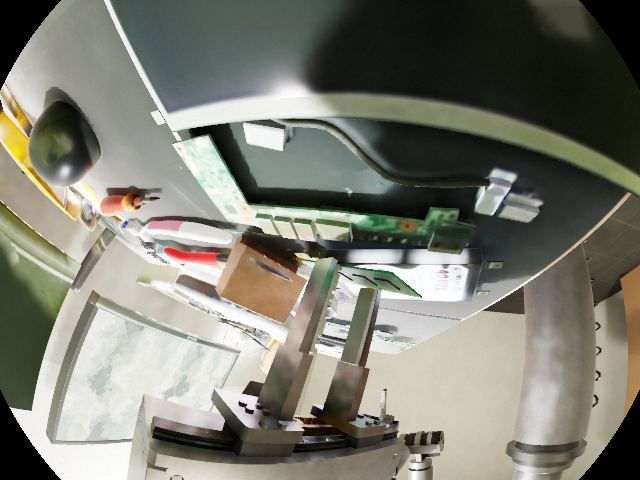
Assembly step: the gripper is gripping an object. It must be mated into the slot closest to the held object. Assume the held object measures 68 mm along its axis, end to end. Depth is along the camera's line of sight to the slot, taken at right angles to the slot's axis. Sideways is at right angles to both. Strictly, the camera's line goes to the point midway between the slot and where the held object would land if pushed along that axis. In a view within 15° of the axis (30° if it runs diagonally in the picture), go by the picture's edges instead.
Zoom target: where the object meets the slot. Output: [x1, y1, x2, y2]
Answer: [210, 130, 450, 370]
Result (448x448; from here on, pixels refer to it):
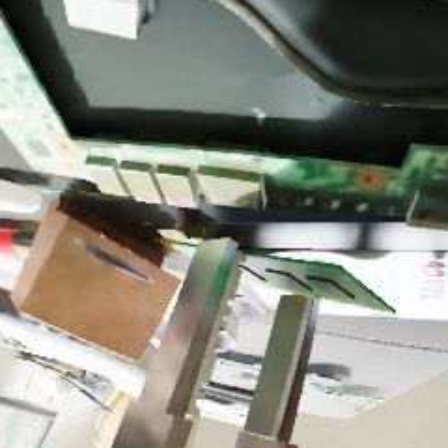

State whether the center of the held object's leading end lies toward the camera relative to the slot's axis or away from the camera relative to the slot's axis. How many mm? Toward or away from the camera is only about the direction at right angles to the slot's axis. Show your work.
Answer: Leading end at (198, 260), slot at (116, 262)
Gap along the axis ≈ 26.8 mm
Pushed straight in, it lands at (162, 247)
Its miss has a component of 36.4 px away from the camera
Scale that way ≈ 2.34 px/mm
Offset = 36.4 / 2.34 = 15.6 mm
Final answer: Away, 15.6 mm

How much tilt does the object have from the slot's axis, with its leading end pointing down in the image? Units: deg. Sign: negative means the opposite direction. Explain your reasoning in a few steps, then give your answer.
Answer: Leading end at (198, 260)
50 mm back along its center line: (313, 282)
If it were straight, that would be at (304, 297)
The difference has a component of 17.8 px up in the image
At about 3.92 px/mm, that's 17.8 / 3.92 = 4.5 mm
Its back end leans asin(4.5 / 50) = 5° that way, so its leading end points down in the image
Final answer: 5

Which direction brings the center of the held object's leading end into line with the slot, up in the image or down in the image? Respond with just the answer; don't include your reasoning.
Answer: Down
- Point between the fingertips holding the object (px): (263, 275)
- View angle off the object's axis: 37°
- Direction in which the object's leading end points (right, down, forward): [-0.60, -0.02, 0.80]
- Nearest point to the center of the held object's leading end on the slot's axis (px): (147, 278)
